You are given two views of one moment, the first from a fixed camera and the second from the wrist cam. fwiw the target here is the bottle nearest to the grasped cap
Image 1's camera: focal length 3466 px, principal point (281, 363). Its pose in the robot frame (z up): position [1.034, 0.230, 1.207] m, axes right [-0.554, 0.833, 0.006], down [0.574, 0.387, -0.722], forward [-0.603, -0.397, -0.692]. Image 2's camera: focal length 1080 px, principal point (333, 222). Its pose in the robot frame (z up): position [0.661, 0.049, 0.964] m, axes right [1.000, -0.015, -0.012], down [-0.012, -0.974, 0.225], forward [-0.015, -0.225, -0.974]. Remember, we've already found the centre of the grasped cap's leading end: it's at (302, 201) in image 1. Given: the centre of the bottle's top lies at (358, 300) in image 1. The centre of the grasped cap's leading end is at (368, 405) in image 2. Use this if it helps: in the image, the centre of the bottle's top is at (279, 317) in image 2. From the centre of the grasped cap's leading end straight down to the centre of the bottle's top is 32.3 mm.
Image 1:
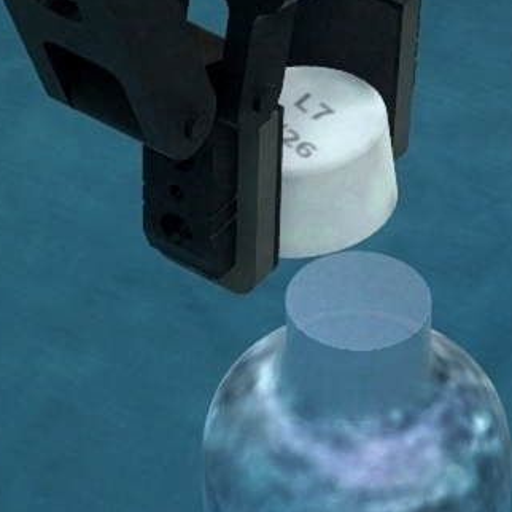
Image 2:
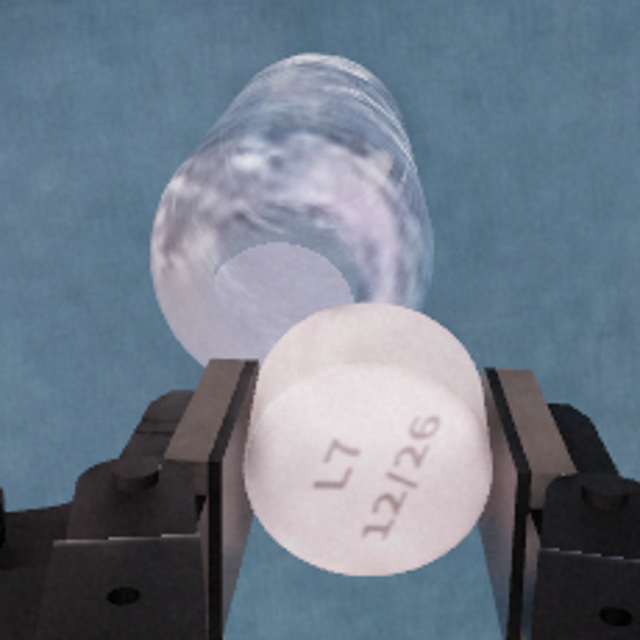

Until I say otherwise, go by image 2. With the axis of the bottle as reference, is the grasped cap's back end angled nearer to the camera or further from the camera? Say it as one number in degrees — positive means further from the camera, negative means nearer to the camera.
8
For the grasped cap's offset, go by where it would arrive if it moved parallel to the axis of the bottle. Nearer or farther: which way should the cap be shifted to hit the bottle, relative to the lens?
Nearer
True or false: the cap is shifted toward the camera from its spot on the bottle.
False
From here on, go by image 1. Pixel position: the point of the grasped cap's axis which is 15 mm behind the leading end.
(294, 128)
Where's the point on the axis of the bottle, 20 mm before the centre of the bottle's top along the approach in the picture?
(360, 215)
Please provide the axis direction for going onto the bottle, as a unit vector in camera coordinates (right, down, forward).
[-0.01, 0.72, 0.69]
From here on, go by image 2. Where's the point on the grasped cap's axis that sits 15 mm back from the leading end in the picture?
(368, 465)
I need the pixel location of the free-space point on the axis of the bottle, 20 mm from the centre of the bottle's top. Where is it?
(271, 358)
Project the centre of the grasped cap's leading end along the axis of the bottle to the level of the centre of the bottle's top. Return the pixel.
(365, 331)
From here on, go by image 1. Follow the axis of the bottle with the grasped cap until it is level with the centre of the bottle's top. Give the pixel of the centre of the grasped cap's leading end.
(301, 341)
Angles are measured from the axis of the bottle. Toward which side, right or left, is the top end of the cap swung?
left
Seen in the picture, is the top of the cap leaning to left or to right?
left
